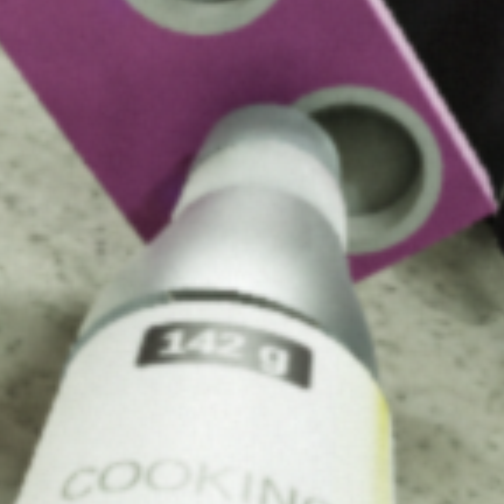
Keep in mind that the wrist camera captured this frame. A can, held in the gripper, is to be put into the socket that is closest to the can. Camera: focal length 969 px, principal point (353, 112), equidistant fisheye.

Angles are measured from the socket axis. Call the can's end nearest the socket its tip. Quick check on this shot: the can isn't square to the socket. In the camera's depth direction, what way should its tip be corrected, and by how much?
Away from the camera, 3°
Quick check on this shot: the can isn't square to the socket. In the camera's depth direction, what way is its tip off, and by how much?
Toward the camera, 3°
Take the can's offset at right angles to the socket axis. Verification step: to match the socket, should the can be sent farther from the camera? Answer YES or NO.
YES
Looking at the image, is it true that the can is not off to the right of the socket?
Yes
